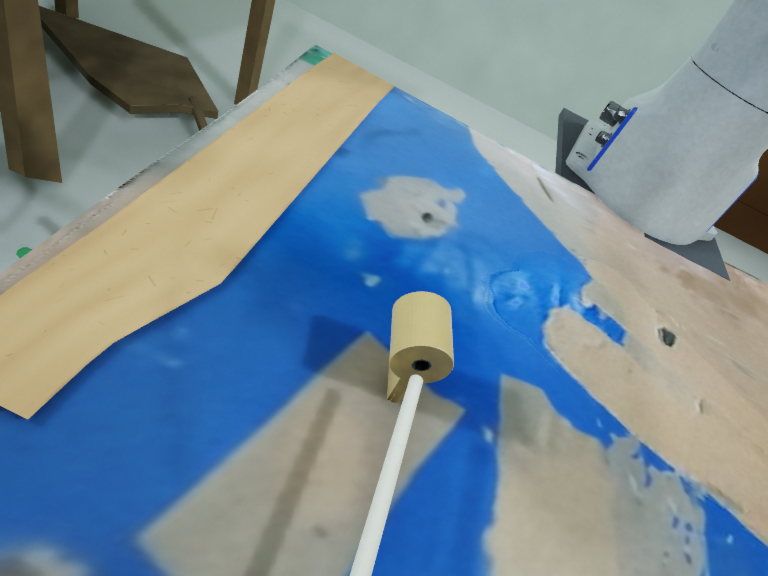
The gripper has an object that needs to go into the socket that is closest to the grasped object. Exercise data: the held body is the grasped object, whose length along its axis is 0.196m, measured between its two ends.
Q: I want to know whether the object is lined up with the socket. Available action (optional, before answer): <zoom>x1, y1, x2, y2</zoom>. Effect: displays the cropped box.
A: <zoom>340, 350, 450, 460</zoom>
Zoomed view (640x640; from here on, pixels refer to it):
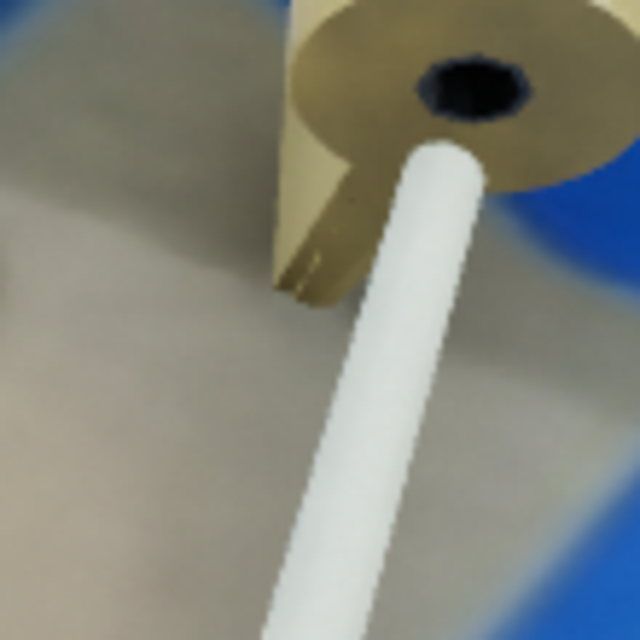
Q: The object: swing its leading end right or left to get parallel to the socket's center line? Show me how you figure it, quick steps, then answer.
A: Leading end at (448,161)
30 mm back along its center line: (361,465)
If it were straight, that would be at (445,494)
The difference has a component of 83.8 px left
At about 13.34 px/mm, that's 83.8 / 13.34 = 6.3 mm
Its tail end leans asin(6.3 / 30) = 12° that way, so its leading end points right
Answer: Left
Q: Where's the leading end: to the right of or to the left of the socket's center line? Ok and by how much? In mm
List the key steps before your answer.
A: Leading end at (448,161), socket at (474,90)
Gap along the axis ≈ 7.2 mm
Pushed straight in, it lands at (449,89)
Its miss has a component of 25.2 px left
Scale that way ≈ 11.95 px/mm
Offset = 25.2 / 11.95 = 2.1 mm
Answer: 2.1 mm left
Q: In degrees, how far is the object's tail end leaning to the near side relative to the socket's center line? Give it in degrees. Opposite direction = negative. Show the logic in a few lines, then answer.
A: If it were straight, the object would be seen about 55° from end-on
It's seen about 51° from end-on
Its tail end leans 55 - 51 = 4° to the near side, so its leading end points to the far side
Answer: +4
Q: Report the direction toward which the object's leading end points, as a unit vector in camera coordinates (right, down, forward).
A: [0.26, -0.63, 0.73]
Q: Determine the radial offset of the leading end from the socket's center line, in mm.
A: 2.1
